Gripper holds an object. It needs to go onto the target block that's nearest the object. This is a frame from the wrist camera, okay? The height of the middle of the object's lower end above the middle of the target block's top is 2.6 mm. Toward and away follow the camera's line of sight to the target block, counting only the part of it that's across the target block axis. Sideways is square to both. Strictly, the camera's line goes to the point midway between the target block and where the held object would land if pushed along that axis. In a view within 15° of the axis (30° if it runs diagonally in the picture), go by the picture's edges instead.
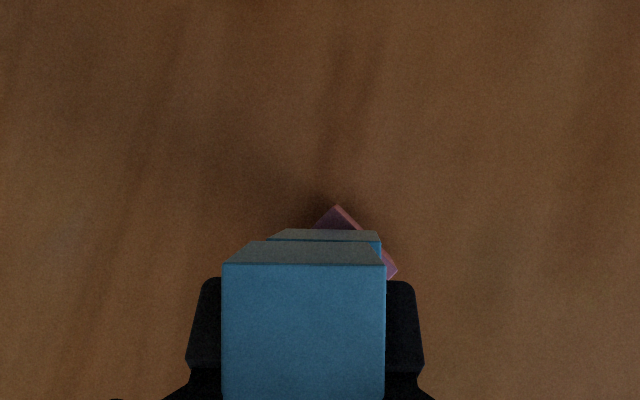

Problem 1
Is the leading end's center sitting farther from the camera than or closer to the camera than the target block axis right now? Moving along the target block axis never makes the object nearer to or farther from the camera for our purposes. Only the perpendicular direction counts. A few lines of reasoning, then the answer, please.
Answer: Leading end at (309, 300), target block at (321, 297)
Gap along the axis ≈ 2.6 mm
Pushed straight on, it lands at (310, 297)
Its miss has a component of 4.5 px farther from the camera
Scale that way ≈ 3.81 px/mm
Offset = 4.5 / 3.81 = 1.2 mm
So: farther
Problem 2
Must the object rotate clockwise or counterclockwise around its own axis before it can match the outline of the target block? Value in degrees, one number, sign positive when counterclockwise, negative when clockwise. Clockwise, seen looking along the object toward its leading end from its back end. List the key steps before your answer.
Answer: Across its leading end, its midline runs from (249, 299) to (368, 300)
Matched to the target block, that would run from (249, 299) to (368, 300)
So it's rolled about 0°
So: 0
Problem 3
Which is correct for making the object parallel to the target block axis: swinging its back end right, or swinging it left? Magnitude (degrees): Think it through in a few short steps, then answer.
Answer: Leading end at (309, 300)
30 mm back along its center line: (302, 345)
If it were straight, that would be at (290, 342)
The difference has a component of 13.0 px right
At about 5.52 px/mm, that's 13.0 / 5.52 = 2.4 mm
Its back end leans asin(2.4 / 30) = 5° that way, so its leading end points left
So: left, 5°
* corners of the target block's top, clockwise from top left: (264, 237), (381, 240), (380, 358), (263, 352)
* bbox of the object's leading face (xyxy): [249, 240, 369, 359]
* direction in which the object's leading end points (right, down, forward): [0.01, -0.04, 1.00]
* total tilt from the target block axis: 5°
